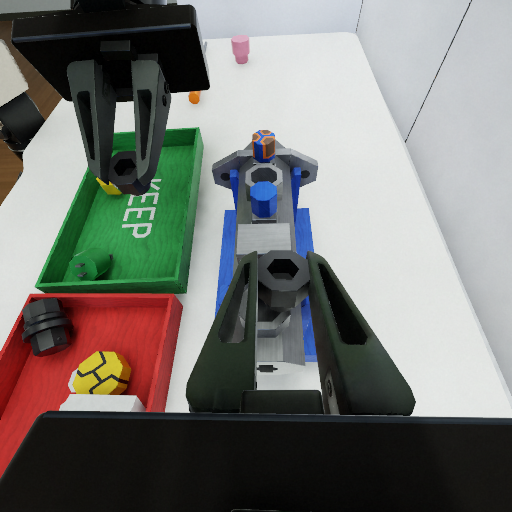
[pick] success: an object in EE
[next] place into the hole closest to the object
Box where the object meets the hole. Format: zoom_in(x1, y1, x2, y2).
zoom_in(230, 240, 340, 350)
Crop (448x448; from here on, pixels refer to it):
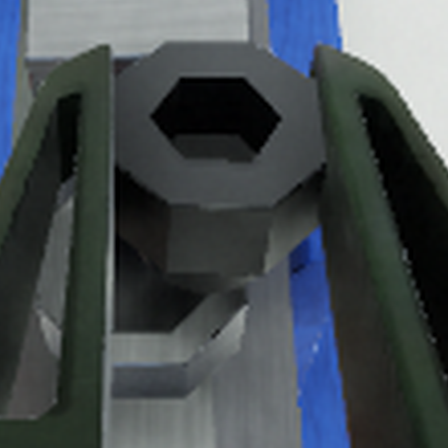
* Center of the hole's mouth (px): (140, 262)
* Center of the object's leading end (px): (204, 236)
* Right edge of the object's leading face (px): (274, 238)
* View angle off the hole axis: 21.6°
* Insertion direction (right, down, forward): [0.05, 0.53, 0.85]
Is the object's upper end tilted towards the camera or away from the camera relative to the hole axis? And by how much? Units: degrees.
Away, 14.7°
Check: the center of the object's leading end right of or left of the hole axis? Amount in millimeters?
Right, 7.9 mm
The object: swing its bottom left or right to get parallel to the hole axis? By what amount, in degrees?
Right, 2.1°
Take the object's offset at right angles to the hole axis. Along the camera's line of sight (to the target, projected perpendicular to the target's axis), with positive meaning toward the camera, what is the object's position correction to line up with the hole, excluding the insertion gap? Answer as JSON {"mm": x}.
{"mm": 1.5}
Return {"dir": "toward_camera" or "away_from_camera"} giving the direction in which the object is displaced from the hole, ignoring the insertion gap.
{"dir": "away_from_camera"}
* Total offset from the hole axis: 8.0 mm
